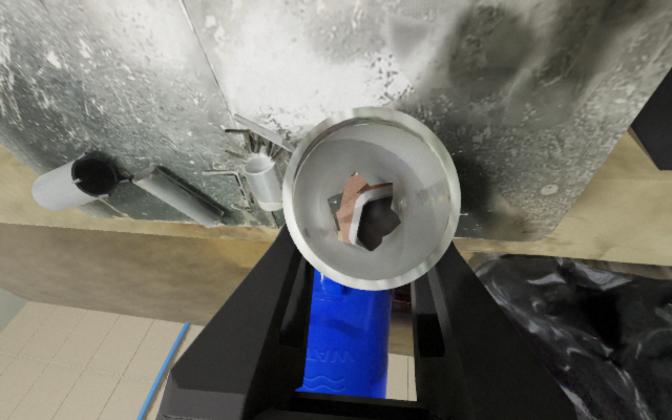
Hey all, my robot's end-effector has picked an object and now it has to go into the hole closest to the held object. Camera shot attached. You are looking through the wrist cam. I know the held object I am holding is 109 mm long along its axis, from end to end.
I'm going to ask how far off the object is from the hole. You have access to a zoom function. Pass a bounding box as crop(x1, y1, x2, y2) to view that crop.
crop(220, 70, 470, 320)
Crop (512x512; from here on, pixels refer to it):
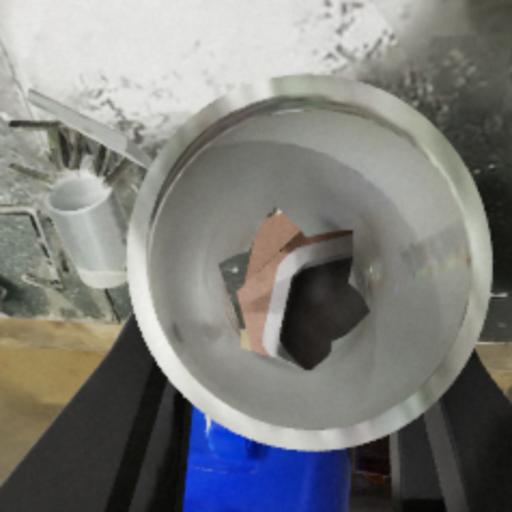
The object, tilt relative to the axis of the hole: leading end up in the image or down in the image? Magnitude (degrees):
3.3 degrees up
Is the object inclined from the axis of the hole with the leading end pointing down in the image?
No
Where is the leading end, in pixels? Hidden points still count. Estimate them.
(290, 296)
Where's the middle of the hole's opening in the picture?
(349, 323)
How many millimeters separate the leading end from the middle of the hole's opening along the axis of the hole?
Unclear when looking along the axis: probably 0 to 12 mm. A side view would settle it.
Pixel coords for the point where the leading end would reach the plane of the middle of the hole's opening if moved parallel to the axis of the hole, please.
(289, 298)
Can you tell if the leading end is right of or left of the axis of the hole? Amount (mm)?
17.4 mm left
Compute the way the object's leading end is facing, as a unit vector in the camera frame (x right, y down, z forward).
[0.08, 0.05, 1.00]
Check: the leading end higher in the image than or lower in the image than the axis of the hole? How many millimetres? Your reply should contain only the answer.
7.5 mm higher
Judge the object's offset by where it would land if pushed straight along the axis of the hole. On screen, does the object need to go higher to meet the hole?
No
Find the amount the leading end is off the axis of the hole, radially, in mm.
18.9
